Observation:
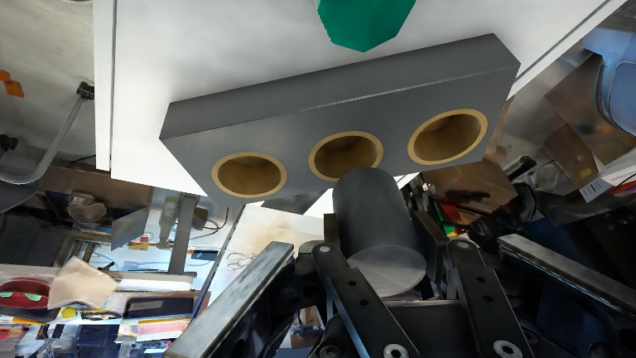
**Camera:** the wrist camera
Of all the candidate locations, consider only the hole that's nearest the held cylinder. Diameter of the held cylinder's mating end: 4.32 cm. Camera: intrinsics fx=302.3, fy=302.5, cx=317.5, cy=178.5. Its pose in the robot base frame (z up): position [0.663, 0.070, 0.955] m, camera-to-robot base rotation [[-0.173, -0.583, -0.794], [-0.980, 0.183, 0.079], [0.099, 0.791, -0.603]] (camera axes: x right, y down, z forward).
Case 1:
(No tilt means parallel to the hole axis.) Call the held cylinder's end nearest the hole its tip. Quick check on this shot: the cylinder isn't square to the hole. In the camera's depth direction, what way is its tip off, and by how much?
Away from the camera, 16°

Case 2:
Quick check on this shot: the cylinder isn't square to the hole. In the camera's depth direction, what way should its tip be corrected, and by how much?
Toward the camera, 16°

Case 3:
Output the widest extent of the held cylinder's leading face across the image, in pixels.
66 px

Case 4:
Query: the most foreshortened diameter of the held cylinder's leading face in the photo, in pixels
49 px

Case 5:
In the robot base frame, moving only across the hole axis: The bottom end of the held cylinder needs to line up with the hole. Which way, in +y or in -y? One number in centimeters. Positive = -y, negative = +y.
-0.77

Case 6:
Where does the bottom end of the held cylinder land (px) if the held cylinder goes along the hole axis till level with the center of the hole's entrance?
x=357, y=163

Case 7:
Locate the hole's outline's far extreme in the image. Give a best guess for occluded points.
x=350, y=177

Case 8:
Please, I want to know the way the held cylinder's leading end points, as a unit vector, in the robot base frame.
[-0.28, -0.03, -0.96]

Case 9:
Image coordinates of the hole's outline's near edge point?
x=340, y=136

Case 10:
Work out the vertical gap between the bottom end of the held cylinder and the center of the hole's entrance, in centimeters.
2.55 cm

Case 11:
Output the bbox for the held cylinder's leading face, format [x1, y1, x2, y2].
[332, 166, 397, 216]

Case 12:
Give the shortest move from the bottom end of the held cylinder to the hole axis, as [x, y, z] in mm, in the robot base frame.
[7.4, 7.7, 0.0]

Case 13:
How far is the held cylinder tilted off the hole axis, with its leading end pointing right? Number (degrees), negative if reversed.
1

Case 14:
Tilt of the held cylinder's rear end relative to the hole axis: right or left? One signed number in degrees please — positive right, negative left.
-1

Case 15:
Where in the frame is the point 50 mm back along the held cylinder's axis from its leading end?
x=378, y=254

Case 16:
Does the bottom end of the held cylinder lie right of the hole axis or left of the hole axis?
Right

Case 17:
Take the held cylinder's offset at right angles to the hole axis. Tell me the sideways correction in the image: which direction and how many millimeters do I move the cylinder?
Left, 7.3 mm

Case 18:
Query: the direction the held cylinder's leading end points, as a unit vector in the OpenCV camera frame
[-0.02, -0.61, 0.80]

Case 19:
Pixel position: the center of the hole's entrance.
x=345, y=158

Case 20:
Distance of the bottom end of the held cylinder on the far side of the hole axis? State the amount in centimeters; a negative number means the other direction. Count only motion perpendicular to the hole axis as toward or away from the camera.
0.78

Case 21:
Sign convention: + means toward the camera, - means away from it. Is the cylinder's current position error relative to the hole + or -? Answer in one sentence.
The error is -.
